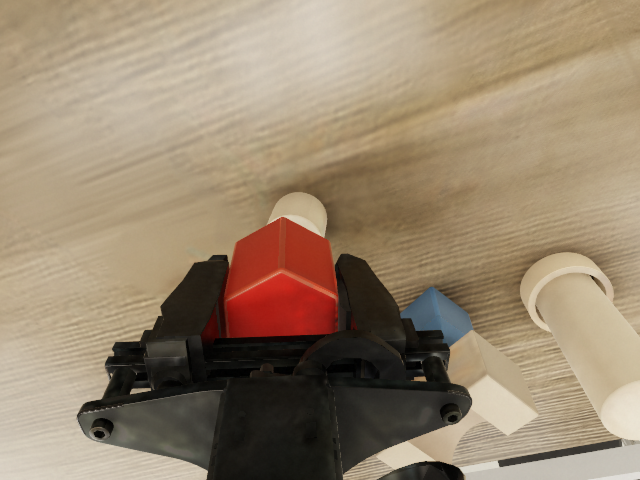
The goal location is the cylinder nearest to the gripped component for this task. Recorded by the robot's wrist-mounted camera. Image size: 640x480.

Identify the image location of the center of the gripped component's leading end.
(283, 264)
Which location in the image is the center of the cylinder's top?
(292, 243)
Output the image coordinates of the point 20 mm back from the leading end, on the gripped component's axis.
(283, 292)
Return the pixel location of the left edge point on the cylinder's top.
(262, 234)
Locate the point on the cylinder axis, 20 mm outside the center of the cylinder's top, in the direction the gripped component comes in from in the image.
(285, 264)
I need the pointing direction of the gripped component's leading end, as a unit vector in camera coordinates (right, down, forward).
[-0.06, -0.47, 0.88]
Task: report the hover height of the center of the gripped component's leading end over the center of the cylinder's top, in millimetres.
27.1
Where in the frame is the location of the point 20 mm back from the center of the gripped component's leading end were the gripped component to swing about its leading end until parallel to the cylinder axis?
(275, 290)
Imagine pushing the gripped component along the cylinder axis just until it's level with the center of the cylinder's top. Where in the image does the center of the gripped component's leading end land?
(292, 235)
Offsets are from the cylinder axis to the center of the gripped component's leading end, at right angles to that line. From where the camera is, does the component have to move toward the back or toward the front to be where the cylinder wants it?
back
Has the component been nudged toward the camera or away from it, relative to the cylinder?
Toward it
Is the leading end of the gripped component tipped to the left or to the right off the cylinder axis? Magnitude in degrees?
8 degrees left
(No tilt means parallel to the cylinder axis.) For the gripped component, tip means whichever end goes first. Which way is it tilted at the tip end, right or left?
left
